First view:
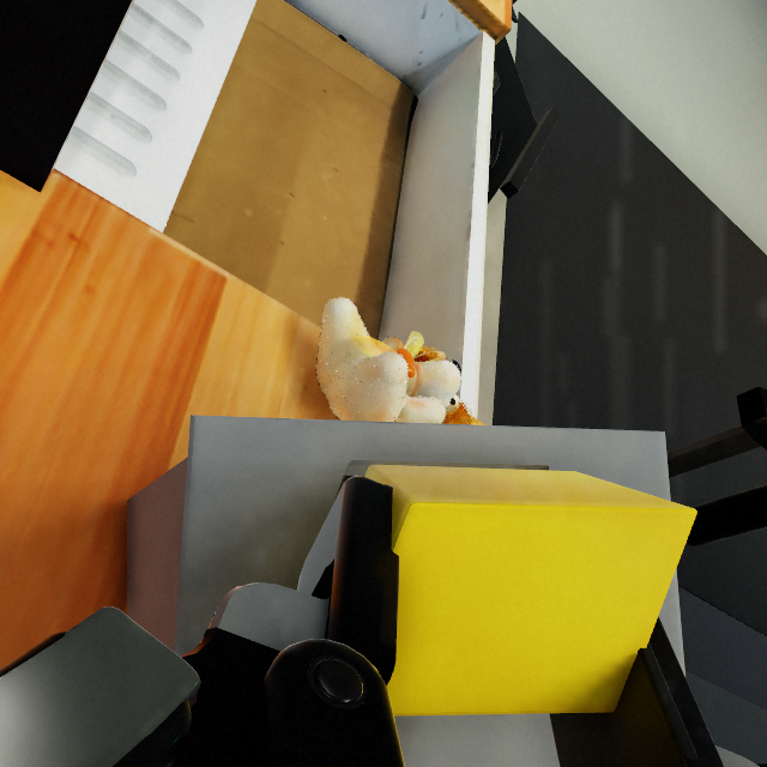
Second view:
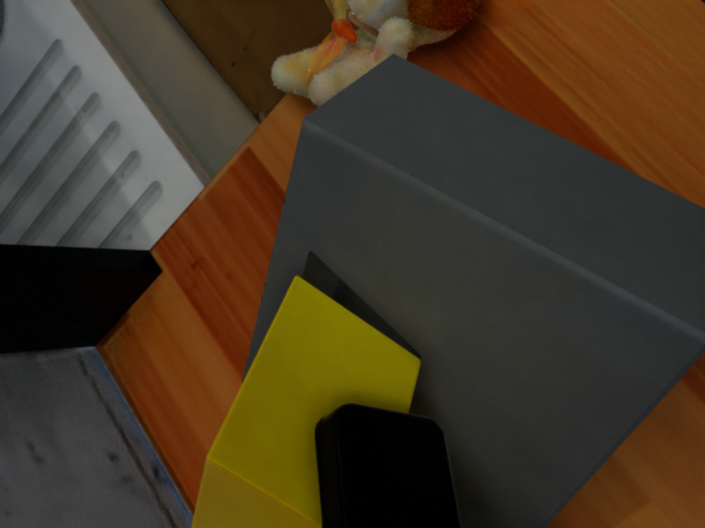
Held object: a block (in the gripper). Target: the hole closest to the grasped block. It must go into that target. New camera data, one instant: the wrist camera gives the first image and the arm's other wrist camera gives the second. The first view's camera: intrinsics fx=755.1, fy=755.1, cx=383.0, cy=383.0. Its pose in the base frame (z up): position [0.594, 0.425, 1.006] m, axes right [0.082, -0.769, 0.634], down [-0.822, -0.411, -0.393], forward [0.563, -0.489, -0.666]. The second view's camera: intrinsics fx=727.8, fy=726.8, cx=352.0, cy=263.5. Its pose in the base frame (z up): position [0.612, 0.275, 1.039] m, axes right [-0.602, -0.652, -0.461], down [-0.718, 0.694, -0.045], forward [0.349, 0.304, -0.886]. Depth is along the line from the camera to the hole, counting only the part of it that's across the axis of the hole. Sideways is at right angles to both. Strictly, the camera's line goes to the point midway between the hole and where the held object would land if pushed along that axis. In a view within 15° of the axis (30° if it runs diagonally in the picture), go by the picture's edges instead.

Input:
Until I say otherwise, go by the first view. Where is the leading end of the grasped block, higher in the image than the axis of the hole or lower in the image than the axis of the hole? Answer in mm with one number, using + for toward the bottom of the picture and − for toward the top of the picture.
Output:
1.2
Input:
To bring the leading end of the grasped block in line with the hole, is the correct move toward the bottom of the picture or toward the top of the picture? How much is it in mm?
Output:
up, 1.2 mm
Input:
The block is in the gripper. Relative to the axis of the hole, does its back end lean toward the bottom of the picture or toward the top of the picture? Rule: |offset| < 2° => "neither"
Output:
down
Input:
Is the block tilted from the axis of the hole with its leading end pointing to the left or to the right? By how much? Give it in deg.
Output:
left, 0.3°
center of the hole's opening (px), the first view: [427, 535]
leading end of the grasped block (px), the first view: [446, 541]
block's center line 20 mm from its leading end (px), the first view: [476, 570]
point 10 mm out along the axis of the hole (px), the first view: [439, 533]
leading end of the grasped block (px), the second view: [335, 381]
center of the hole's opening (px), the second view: [342, 366]
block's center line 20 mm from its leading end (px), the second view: [305, 463]
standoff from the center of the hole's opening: 5.8 mm
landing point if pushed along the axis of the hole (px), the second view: [349, 363]
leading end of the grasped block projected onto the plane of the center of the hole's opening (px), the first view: [439, 542]
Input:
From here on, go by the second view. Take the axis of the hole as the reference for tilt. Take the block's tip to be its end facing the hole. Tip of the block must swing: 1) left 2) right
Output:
2
